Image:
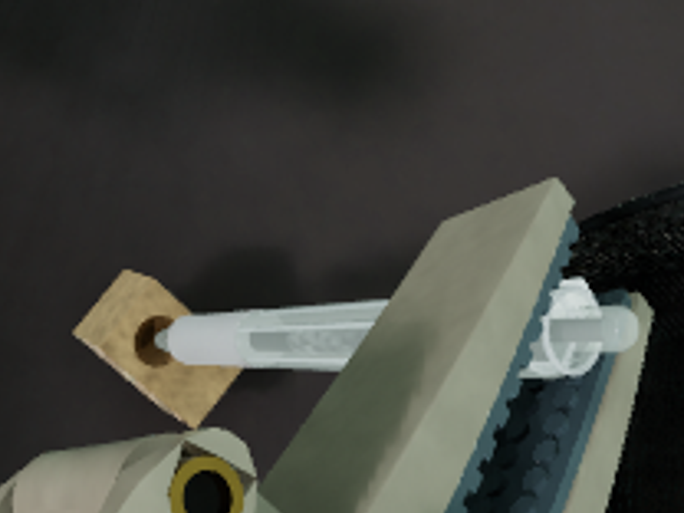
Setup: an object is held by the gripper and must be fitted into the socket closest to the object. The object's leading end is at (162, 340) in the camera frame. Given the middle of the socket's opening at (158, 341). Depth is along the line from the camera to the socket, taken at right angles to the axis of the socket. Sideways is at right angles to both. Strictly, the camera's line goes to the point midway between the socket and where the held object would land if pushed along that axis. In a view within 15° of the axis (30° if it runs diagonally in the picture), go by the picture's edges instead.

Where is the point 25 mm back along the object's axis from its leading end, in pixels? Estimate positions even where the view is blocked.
(200, 339)

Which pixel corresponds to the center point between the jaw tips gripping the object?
(541, 283)

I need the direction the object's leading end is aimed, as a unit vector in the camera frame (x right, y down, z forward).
[-0.42, 0.07, 0.90]

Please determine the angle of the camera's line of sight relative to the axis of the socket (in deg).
26

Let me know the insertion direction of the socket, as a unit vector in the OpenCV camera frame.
[-0.46, -0.13, 0.88]

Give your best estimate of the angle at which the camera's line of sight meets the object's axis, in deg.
21

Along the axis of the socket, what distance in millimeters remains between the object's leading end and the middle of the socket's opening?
2 mm

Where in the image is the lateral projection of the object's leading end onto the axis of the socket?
(161, 343)

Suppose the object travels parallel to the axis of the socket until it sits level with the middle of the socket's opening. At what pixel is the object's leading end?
(158, 338)

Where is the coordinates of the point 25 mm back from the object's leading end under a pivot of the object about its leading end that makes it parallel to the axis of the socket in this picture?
(205, 360)

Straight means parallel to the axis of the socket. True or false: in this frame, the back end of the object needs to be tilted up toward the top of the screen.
False

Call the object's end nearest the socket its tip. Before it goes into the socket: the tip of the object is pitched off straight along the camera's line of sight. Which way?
Away from the lens

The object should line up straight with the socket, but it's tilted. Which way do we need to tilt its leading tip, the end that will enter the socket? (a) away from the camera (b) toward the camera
b

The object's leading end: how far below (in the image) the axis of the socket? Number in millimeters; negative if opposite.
-1

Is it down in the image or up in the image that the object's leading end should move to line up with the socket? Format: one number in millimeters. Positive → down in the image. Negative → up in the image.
1

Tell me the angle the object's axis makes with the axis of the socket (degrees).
12
